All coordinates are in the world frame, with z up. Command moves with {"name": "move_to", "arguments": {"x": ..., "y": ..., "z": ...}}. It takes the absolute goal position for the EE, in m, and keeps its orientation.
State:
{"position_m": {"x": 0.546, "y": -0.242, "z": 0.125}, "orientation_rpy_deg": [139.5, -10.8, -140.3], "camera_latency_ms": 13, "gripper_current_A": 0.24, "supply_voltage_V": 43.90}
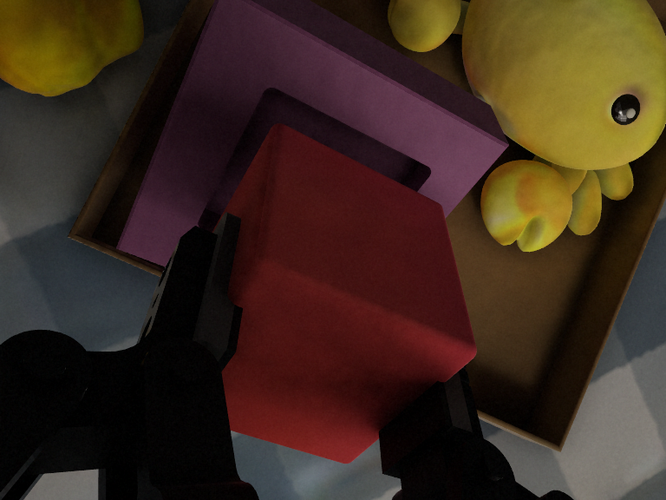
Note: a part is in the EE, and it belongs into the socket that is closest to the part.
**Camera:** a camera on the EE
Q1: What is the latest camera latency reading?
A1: 13 ms
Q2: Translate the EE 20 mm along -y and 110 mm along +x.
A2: {"name": "move_to", "arguments": {"x": 0.656, "y": -0.262, "z": 0.125}}
